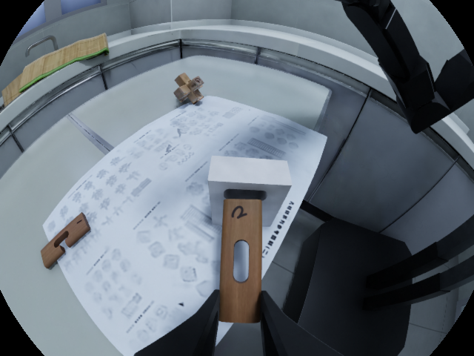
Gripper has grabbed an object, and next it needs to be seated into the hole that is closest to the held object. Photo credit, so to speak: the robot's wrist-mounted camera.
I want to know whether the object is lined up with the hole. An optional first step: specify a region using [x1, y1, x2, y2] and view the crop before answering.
[140, 140, 320, 320]
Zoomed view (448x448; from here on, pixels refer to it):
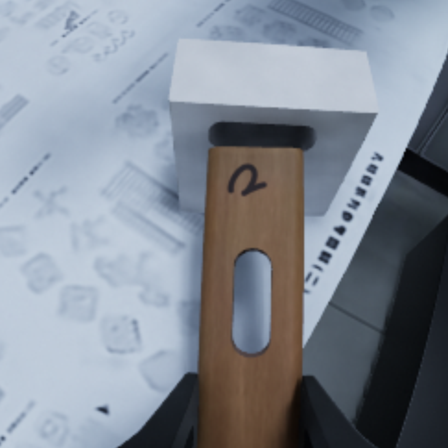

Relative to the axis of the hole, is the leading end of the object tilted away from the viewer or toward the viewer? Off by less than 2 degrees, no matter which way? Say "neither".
Toward

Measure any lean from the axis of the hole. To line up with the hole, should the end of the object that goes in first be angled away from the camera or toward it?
away

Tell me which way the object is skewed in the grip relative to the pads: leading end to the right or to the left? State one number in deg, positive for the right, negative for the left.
0

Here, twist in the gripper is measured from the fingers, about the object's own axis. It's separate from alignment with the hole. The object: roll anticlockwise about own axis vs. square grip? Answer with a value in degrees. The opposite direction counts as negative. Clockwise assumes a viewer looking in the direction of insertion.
1

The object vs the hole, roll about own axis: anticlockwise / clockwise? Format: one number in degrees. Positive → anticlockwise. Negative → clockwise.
6

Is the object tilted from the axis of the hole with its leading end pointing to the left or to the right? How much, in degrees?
1 degree right

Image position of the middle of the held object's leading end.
(255,152)

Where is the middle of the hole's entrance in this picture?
(262,137)

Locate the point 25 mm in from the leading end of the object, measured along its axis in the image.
(253,235)

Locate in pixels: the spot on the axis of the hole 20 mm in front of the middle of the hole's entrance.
(263,195)

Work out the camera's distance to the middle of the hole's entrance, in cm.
13.9 cm

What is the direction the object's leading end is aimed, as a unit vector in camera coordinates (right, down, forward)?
[0.03, -0.91, 0.42]

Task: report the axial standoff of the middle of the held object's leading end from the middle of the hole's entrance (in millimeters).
5.5

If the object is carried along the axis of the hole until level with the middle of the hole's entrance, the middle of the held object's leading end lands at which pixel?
(255,137)

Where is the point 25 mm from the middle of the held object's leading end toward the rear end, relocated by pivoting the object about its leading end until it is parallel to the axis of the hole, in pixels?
(255,229)
